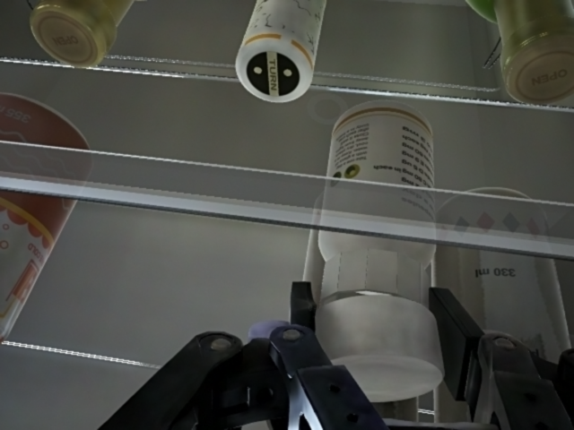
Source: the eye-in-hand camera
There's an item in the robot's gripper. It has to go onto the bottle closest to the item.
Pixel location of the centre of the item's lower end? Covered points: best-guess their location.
[369, 326]
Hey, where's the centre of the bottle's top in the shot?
[371, 313]
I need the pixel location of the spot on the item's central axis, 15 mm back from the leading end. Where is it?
[373, 369]
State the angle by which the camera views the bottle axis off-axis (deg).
67.9 degrees
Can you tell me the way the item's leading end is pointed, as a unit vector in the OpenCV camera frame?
[0.04, -0.76, 0.65]
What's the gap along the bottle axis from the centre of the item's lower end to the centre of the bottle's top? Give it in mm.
5.0 mm
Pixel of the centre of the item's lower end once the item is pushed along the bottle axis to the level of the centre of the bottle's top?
[370, 313]
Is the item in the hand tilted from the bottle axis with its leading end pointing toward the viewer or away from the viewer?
Away
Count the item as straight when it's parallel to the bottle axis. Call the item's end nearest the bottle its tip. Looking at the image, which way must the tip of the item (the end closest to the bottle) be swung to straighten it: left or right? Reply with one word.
right
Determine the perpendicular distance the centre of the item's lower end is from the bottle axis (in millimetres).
0.4 mm
